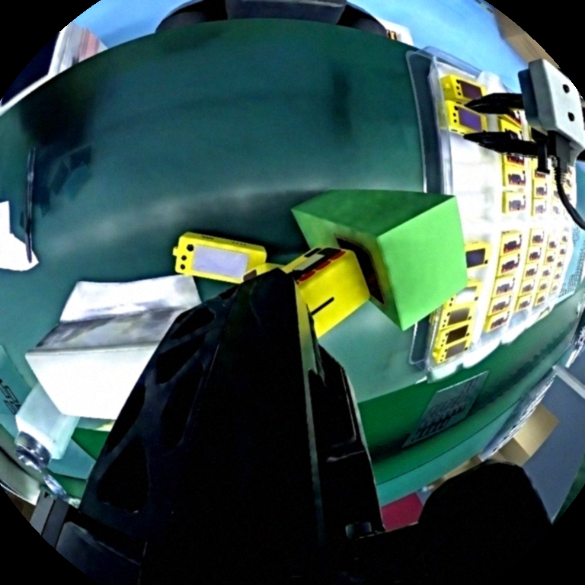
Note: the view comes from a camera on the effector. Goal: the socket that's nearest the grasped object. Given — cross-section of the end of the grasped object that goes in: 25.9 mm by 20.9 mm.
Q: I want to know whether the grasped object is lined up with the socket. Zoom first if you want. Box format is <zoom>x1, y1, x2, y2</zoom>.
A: <zoom>270, 210, 390, 330</zoom>
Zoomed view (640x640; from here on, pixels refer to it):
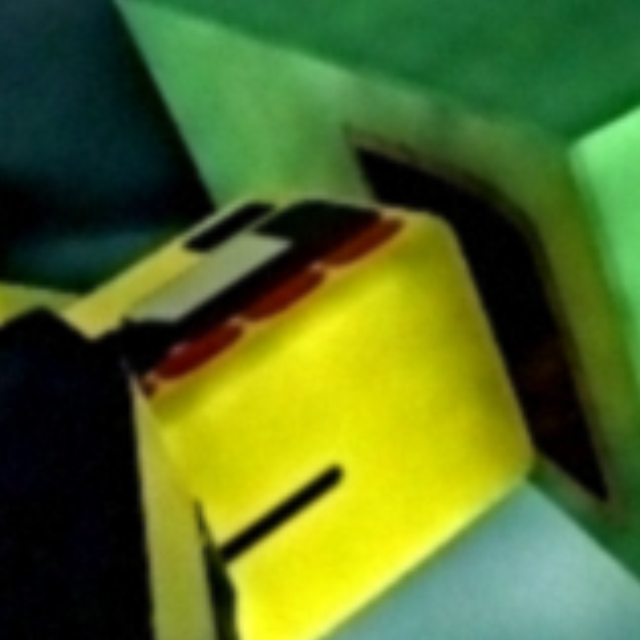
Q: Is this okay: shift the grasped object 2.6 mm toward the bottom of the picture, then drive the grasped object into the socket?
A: No. Tilt the grasped object's tail end 6° toward the top of the picture and 12° further from the camera, pivoting on its leading end. Then make that move, and push it straight in.
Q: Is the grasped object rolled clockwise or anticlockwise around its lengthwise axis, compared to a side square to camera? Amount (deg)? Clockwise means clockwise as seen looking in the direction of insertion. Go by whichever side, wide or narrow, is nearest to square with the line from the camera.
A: clockwise, 27°
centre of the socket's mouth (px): [476, 310]
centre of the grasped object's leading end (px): [399, 311]
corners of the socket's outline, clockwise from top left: [349, 135], [520, 218], [614, 515], [445, 373]
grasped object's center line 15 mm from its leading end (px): [239, 423]
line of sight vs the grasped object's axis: 65°
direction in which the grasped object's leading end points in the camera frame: [0.81, -0.55, 0.20]
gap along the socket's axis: 5.2 mm
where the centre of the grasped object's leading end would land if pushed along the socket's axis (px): [459, 279]
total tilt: 13°
